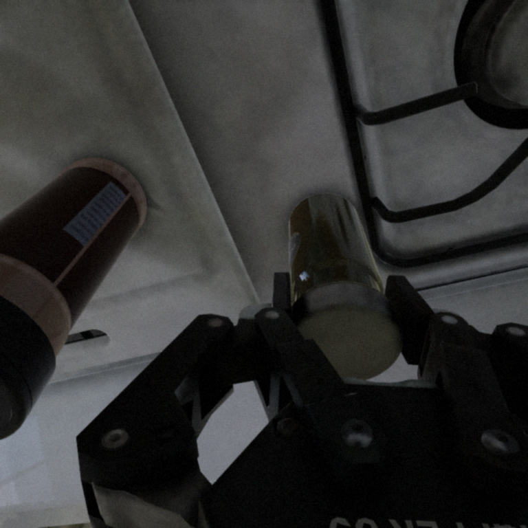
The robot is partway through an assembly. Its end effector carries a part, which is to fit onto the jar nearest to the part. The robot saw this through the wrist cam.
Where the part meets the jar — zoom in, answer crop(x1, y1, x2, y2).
crop(240, 240, 430, 430)
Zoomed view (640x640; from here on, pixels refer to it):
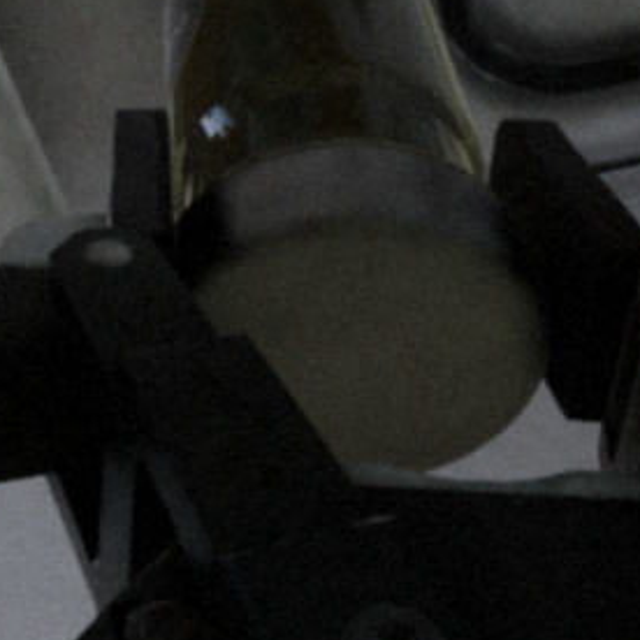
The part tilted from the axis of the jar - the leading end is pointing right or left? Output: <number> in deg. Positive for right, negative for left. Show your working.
Leading end at x=338, y=283
10 mm back along its center line: x=348, y=341
If it were straight, that would be at x=348, y=341
The difference has a component of 0.2 px left
At about 8.53 px/mm, that's 0.2 / 8.53 = 0.0 mm
Its back end leans asin(0.0 / 10) = 0° that way
So: 0
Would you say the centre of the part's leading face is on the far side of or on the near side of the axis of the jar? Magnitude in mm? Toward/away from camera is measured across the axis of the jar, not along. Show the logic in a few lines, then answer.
Leading end at x=338, y=283, jar at x=336, y=249
Gap along the axis ≈ 11.1 mm
Pushed straight on, it lands at x=328, y=224
Its miss has a component of 25.7 px to the near side
Scale that way ≈ 5.58 px/mm
Offset = 25.7 / 5.58 = 4.6 mm
So: Near side, 4.6 mm
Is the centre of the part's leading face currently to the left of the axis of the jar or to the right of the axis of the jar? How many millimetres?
Left, 0.4 mm
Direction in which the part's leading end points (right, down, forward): [0.06, -0.56, 0.83]
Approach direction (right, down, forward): [0.05, -0.57, 0.82]
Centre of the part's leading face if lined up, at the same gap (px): x=346, y=308
